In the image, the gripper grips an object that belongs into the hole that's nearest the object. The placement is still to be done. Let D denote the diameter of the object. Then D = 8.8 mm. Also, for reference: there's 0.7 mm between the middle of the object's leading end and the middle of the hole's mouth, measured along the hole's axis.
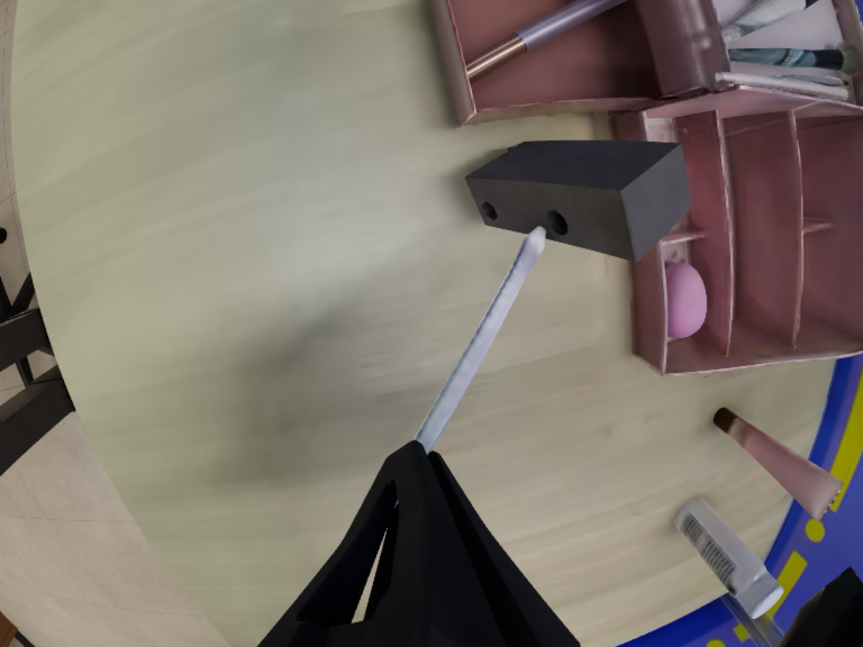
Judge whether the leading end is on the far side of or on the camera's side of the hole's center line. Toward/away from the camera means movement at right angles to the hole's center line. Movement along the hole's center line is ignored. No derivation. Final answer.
far side

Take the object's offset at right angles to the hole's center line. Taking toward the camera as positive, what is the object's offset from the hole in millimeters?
-11 mm

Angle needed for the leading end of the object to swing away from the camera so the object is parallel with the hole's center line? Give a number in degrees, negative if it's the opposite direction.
-5

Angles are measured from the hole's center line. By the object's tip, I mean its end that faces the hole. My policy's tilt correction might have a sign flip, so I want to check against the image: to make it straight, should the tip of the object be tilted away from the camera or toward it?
The tip should be tilted toward the camera.

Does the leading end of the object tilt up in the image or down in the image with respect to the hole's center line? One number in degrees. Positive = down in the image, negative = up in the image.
-20

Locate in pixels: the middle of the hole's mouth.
x=557, y=222

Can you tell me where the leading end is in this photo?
x=541, y=229

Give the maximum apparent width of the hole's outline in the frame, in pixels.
29

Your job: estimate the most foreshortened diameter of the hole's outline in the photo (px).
16

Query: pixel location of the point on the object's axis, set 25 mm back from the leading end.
x=515, y=278

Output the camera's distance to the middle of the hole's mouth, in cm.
15.8 cm

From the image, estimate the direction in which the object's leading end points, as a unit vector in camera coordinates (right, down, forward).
[0.50, -0.82, 0.28]

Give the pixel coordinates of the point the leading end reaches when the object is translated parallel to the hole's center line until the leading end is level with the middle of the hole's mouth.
x=542, y=228
